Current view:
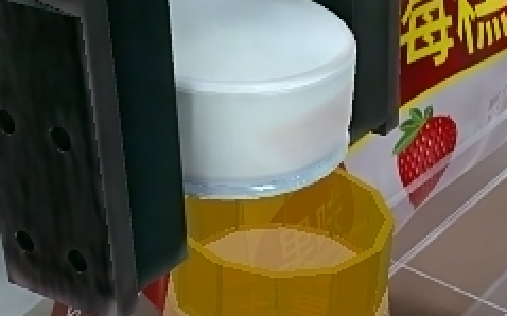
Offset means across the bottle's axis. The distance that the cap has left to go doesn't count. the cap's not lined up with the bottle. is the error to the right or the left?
to the left
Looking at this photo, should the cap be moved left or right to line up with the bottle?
It should be moved right.
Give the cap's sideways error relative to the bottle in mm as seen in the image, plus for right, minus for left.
-10 mm
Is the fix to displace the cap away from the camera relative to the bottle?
No
